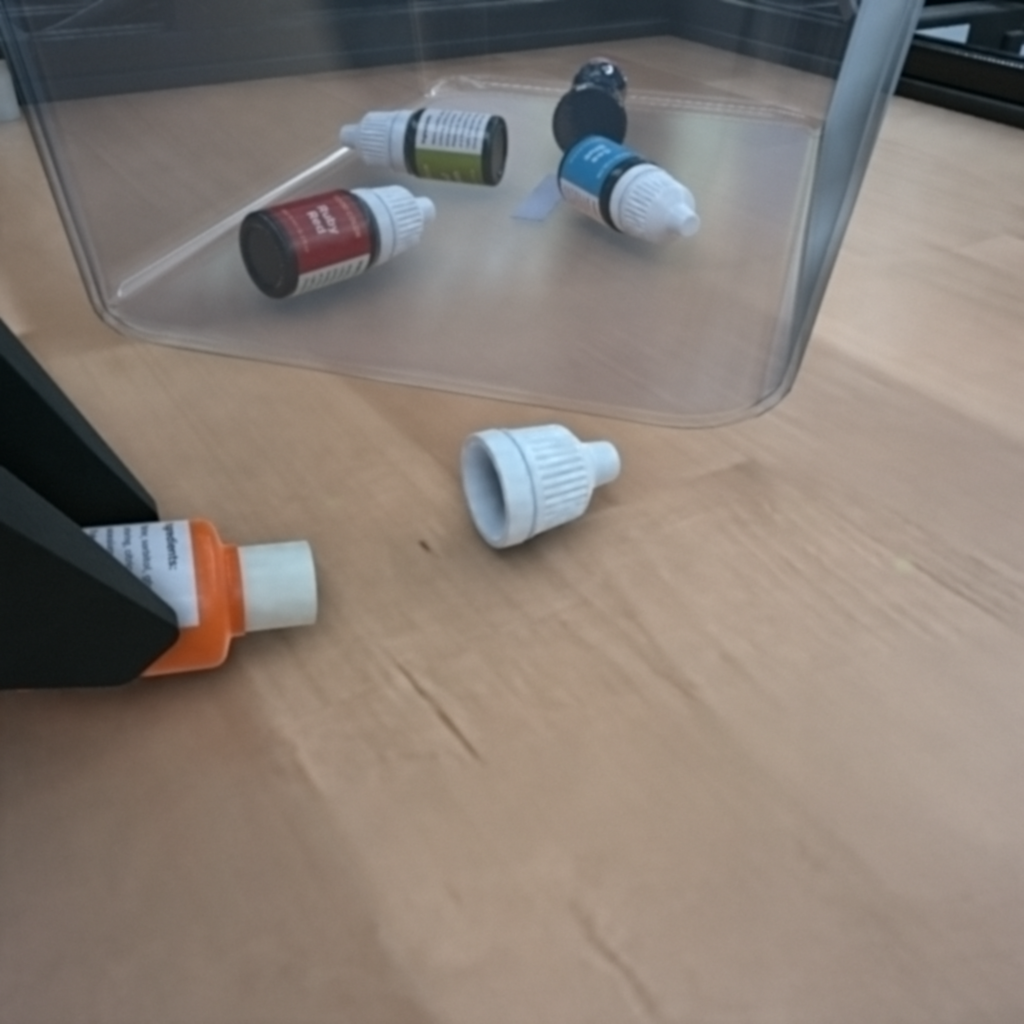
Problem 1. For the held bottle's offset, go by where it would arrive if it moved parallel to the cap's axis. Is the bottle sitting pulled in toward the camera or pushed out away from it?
Pulled in toward the camera, 5 mm.
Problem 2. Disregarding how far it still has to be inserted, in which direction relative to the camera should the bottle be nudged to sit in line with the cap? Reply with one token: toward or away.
away
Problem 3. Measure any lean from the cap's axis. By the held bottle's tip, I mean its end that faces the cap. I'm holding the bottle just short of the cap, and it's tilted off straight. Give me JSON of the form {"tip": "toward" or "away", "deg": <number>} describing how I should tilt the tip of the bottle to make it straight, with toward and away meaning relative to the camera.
{"tip": "away", "deg": 3}
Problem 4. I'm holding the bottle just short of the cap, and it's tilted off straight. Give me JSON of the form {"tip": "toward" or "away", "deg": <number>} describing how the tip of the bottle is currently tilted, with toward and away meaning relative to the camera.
{"tip": "toward", "deg": 3}
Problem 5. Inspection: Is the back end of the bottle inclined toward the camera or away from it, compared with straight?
The back end is inclined 3° away from the camera.
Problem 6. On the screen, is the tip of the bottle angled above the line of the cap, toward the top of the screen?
No
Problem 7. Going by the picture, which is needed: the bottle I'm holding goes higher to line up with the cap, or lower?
higher
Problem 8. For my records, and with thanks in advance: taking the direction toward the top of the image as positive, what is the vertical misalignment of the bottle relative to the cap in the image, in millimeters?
-6 mm
